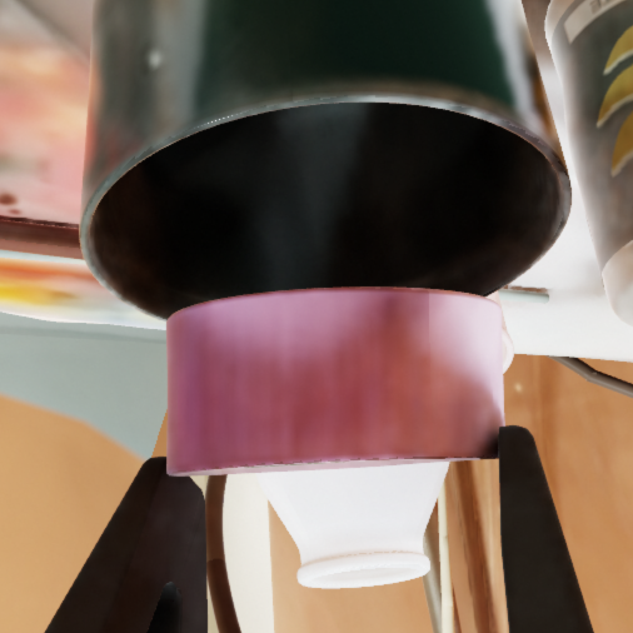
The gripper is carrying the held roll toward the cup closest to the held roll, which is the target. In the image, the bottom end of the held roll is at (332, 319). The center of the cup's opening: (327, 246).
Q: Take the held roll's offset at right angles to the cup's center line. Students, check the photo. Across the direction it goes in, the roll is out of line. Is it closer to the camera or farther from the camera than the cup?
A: Closer
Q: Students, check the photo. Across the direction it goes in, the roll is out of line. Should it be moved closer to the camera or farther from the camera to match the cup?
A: Farther
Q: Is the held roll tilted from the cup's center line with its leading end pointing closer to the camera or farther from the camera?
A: Closer
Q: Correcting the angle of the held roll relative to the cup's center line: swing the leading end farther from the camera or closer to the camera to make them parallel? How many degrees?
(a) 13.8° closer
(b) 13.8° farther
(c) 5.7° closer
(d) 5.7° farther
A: b
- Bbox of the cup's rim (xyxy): [89, 103, 563, 337]
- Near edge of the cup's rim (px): (313, 104)
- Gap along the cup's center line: 11.8 mm
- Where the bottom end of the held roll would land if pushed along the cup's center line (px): (324, 238)
